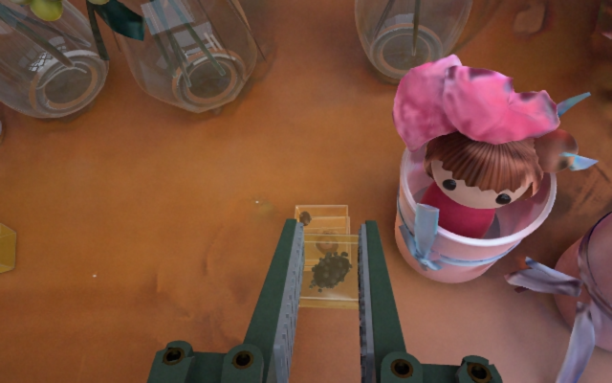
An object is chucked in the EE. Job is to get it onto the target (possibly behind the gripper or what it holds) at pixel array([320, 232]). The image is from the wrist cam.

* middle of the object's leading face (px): [331, 274]
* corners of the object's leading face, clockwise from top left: [302, 241], [362, 243], [362, 309], [298, 307]
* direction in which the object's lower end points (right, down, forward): [0.08, 0.42, 0.90]
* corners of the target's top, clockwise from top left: [294, 204], [348, 204], [347, 261], [291, 260]
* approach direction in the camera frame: [0.13, 0.40, 0.91]
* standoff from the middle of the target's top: 17 mm
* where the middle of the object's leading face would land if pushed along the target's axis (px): [333, 281]
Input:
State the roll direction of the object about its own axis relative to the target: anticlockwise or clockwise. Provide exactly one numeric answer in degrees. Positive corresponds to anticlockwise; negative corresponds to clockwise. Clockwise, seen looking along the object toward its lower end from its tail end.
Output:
0
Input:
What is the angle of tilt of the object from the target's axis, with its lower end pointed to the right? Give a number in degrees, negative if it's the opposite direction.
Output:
-3
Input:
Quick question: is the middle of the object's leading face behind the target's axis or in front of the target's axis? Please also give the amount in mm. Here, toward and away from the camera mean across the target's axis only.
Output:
in front, 27 mm
